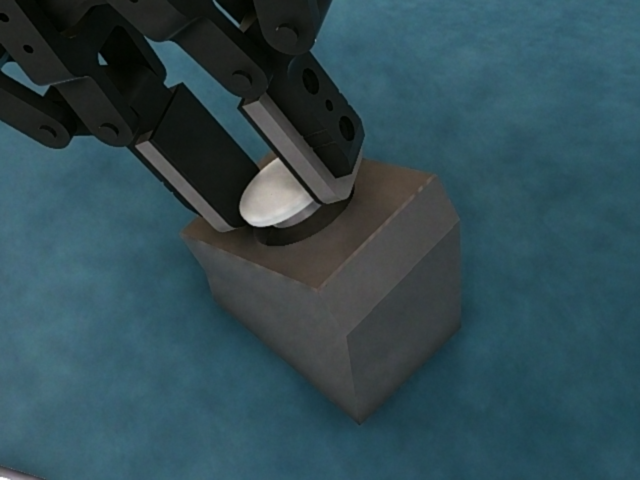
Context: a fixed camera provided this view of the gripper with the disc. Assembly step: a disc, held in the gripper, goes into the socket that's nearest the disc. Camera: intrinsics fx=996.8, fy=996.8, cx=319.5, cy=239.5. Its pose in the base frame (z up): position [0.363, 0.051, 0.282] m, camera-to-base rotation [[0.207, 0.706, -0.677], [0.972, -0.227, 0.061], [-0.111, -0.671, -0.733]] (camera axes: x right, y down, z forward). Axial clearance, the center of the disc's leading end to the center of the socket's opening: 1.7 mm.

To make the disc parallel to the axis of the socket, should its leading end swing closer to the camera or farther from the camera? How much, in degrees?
Farther, 2 degrees
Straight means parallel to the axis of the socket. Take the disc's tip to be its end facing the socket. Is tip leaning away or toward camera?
toward
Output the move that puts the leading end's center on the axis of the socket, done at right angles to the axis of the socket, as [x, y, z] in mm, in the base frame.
[0.1, 0.0, 0.0]
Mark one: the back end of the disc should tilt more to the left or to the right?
right
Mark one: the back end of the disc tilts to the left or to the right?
left
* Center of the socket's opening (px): x=303, y=207
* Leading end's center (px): x=300, y=202
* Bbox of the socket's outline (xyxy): [253, 170, 354, 246]
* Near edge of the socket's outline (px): x=318, y=231
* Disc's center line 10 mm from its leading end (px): x=279, y=175
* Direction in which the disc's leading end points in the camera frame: [0.53, 0.70, 0.48]
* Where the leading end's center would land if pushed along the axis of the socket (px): x=303, y=207
